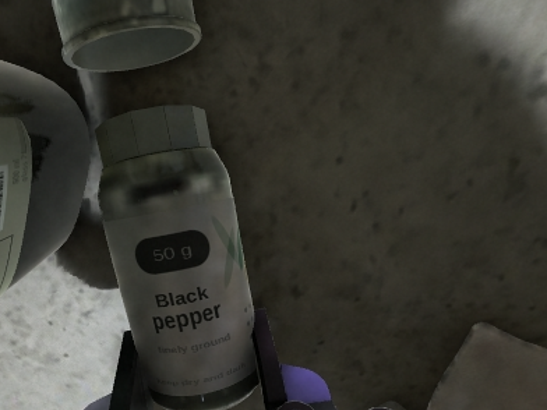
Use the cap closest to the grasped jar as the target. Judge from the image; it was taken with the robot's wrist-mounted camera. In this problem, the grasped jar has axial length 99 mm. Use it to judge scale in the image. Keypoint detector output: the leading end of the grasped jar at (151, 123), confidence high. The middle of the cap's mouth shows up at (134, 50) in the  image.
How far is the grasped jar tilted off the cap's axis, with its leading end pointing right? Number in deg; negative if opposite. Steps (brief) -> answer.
Leading end at (151, 123)
50 mm back along its center line: (181, 267)
If it were straight, that would be at (183, 262)
The difference has a component of 3.4 px left
At about 2.75 px/mm, that's 3.4 / 2.75 = 1.2 mm
Its rear end leans asin(1.2 / 50) = 1° that way, so its leading end points right
Answer: 1
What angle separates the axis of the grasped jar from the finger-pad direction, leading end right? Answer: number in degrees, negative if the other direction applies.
0
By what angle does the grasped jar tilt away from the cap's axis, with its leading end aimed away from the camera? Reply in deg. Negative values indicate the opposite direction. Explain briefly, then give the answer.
If it were straight, the grasped jar would be seen about 84° from end-on
It's seen about 77° from end-on
Its rear end leans 84 - 77 = 7° towards the camera, so its leading end points away from the camera
Answer: 7
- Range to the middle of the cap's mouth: 12.6 cm
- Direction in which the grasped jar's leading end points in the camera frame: [-0.19, -0.97, -0.15]
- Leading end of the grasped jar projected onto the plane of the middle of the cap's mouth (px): (134, 52)
